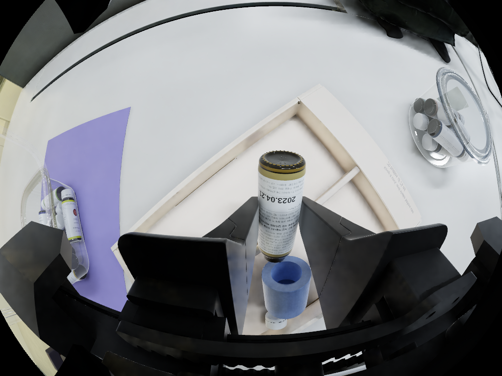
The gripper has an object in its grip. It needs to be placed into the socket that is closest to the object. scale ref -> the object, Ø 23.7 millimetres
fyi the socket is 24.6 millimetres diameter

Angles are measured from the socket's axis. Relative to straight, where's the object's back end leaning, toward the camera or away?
It's leaning toward the camera.
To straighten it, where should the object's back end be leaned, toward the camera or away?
It should be leaned away from the camera.
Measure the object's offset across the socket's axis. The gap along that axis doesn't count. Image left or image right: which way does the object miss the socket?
Image left
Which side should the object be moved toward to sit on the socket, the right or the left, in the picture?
right
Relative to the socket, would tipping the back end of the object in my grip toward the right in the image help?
No
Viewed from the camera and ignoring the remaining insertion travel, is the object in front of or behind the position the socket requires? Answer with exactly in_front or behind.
in_front
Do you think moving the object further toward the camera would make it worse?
Yes
